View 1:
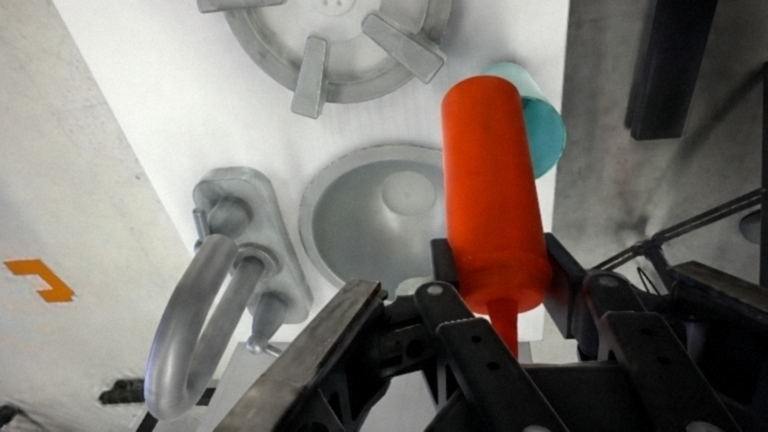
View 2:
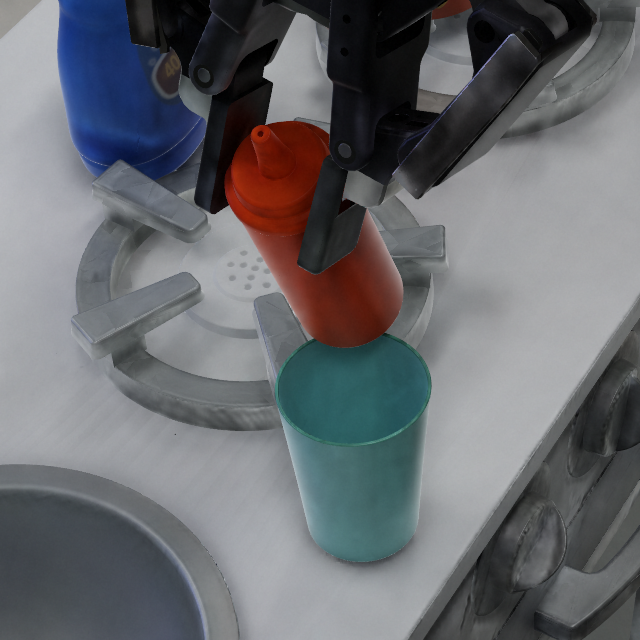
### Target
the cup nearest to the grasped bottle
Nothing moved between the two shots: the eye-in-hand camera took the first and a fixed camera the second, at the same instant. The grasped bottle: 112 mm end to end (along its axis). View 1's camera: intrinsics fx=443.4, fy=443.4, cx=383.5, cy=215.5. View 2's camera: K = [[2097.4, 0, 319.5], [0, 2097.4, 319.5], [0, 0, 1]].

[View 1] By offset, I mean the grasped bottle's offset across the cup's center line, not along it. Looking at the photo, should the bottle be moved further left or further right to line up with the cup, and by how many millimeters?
Further right, 11 mm
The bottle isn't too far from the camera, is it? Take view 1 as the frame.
No, it isn't.
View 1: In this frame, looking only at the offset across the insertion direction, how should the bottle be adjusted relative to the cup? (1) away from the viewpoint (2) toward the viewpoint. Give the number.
1
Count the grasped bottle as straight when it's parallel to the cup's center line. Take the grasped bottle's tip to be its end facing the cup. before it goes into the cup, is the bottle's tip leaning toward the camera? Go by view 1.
yes
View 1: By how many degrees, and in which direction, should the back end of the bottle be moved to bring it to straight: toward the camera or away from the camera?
21°, toward the camera
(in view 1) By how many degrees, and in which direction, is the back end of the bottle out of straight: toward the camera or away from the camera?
21°, away from the camera
